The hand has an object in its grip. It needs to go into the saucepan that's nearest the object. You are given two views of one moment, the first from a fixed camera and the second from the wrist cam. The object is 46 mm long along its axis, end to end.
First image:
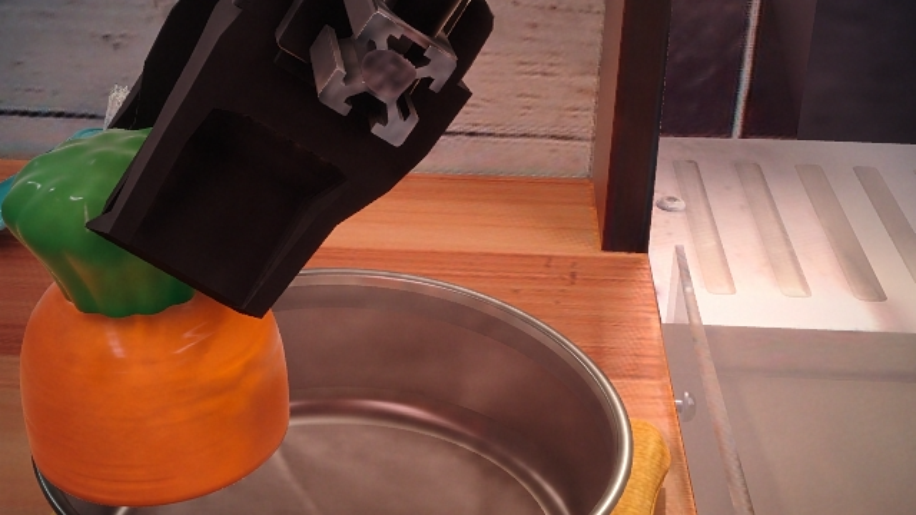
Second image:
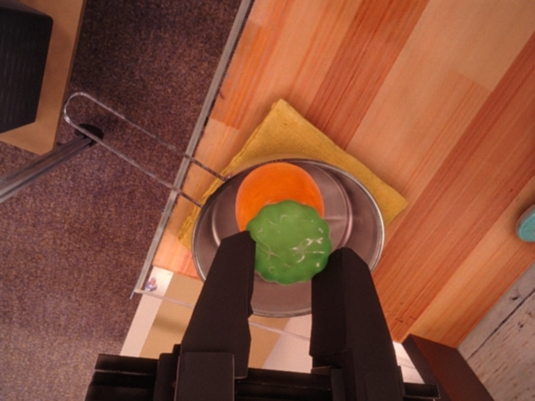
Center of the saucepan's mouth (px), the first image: (339, 411)
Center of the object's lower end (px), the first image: (162, 429)
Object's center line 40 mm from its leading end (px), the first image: (131, 186)
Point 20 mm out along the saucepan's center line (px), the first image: (338, 303)
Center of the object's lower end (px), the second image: (278, 202)
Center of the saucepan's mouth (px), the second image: (289, 248)
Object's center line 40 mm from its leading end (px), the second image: (287, 248)
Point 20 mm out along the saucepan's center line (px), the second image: (294, 272)
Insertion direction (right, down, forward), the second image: [-0.07, -0.41, 0.91]
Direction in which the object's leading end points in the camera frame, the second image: [-0.05, -0.37, 0.93]
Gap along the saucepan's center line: 8 mm
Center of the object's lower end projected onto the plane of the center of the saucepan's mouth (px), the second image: (276, 195)
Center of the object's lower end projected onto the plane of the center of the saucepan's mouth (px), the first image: (165, 473)
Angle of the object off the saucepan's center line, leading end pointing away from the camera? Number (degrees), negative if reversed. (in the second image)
3
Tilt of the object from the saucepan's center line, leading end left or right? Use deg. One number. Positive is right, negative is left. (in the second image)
1
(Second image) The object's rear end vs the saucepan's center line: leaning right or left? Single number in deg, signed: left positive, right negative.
1
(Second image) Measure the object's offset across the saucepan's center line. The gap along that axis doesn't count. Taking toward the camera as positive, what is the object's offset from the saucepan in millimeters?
31 mm
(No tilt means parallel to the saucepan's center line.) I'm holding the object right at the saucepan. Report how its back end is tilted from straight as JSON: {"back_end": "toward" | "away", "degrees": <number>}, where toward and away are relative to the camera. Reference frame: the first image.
{"back_end": "toward", "degrees": 2}
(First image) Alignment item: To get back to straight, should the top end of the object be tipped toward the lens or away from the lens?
The top end should be tipped 2° away from the lens.
